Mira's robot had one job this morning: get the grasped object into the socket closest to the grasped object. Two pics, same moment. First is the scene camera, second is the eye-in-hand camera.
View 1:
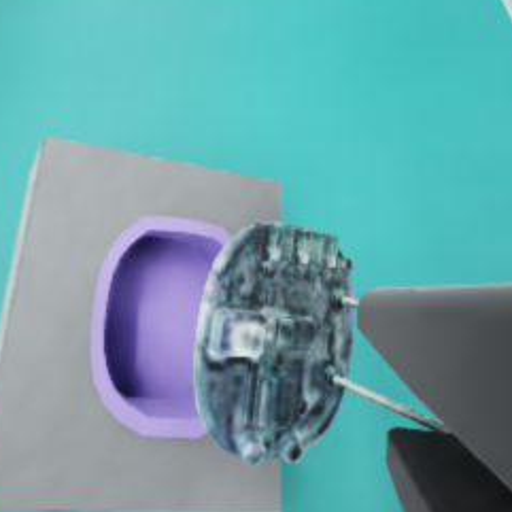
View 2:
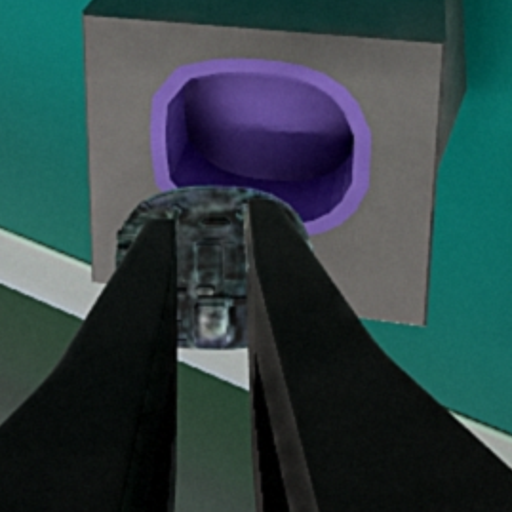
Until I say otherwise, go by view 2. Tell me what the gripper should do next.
Tilt the grasped object's back end 8.9° left and 11.6° away from the camera, pivoting on its leading end. Then push it straight in.
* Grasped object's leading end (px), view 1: (277, 332)
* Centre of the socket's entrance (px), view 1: (178, 317)
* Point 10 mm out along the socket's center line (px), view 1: (203, 323)
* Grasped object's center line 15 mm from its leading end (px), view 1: (402, 397)
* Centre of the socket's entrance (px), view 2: (256, 149)
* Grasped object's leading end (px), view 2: (212, 267)
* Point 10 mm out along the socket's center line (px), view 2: (245, 185)
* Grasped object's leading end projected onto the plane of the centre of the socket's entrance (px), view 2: (250, 148)
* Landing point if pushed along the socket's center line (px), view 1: (179, 312)
